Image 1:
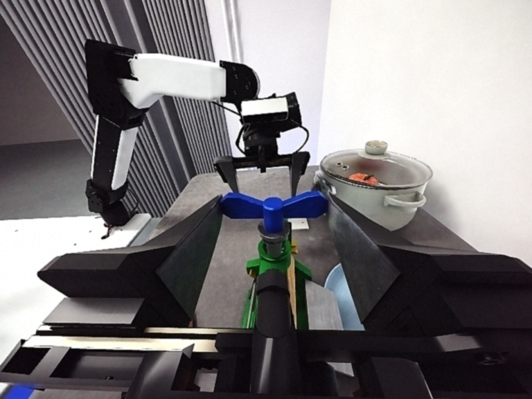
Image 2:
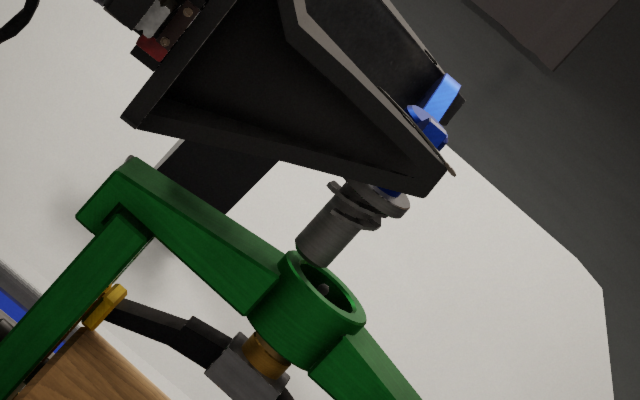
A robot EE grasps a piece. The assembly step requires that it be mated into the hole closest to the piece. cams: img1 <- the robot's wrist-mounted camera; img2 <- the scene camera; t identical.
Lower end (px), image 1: (274, 252)
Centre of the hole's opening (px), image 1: (274, 246)
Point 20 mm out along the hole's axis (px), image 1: (273, 229)
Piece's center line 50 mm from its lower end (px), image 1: (273, 205)
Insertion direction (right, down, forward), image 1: [0.07, 0.84, 0.54]
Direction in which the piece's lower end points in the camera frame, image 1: [0.04, 0.83, 0.56]
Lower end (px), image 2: (307, 256)
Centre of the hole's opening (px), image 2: (327, 286)
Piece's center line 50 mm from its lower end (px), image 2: (424, 127)
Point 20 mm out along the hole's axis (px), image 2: (374, 236)
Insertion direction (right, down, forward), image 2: [-0.65, 0.71, 0.25]
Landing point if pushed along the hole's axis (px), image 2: (301, 263)
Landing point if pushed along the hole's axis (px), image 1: (274, 255)
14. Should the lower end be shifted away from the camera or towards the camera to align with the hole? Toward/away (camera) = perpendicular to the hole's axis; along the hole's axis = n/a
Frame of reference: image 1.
Away
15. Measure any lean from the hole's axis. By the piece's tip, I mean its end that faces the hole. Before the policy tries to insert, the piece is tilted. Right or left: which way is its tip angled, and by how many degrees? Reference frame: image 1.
Left, 2 degrees
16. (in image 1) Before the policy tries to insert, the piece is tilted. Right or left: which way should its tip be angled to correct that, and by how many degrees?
Right, 2 degrees
